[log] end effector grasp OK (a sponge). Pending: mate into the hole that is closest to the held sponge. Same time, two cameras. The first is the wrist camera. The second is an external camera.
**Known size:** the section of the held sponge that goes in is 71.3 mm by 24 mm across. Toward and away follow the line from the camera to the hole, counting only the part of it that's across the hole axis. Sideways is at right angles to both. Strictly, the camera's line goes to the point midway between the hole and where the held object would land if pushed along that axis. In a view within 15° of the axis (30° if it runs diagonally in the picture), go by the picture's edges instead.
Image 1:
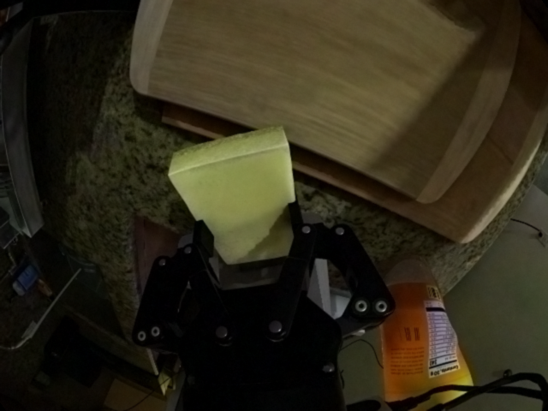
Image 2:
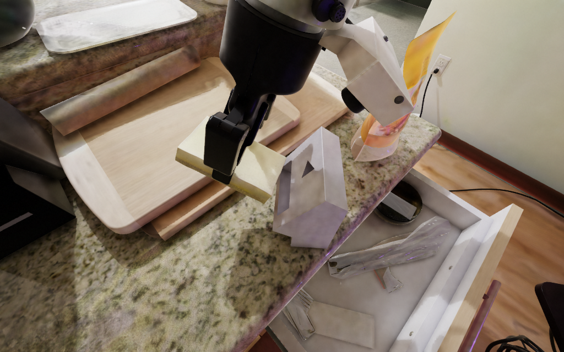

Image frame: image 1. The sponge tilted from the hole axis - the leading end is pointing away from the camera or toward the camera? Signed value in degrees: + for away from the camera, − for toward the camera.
3
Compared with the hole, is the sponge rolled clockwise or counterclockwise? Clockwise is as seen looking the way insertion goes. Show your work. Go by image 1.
Across its leading end, its midline runs from [227, 256] to [300, 242]
Matched to the hole, that would run from [227, 254] to [301, 244]
So it's rolled about 3° counterclockwise
Answer: Counterclockwise
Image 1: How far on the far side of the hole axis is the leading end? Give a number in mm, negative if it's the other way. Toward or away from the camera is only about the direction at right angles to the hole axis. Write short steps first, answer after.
Image 1: leading end at [263, 249], hole at [262, 255]
Image 2: leading end at [276, 179], hole at [284, 186]
Let g be the gap along the axis, d the offset away from image 1's camera, and s the offset downward in image 1
s ≈ -5.2 mm
In image 1 it looks 2.2 mm out along the axis: 0.47 g + 0.88 d + 0.02 s = 2.2
In image 2 it looks 12.2 mm out along the axis: 0.89 g - 0.45 s = 12.2
Solving: g = 11.1 mm, d = -3.3 mm
Answer: -3.3
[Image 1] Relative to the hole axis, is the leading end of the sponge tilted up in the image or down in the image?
Down
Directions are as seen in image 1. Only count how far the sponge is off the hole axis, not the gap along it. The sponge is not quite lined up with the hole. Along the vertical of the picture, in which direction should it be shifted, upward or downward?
Downward
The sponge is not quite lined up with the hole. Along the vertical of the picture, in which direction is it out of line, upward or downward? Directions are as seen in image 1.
Upward
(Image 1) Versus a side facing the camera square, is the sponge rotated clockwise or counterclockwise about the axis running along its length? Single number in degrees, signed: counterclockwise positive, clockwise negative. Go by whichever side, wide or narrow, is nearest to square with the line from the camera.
-13
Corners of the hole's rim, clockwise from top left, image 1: [230, 251], [296, 234], [300, 260], [231, 274]
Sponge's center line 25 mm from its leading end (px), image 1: [257, 235]
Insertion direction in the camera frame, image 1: [0.37, 0.41, 0.83]
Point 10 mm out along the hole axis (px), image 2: [278, 183]
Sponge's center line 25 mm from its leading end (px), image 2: [259, 170]
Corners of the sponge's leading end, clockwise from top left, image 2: [287, 157], [272, 195], [265, 205], [280, 167]
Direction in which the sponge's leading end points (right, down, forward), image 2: [0.88, 0.46, 0.12]
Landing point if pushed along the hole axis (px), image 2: [284, 183]
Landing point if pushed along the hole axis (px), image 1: [268, 252]
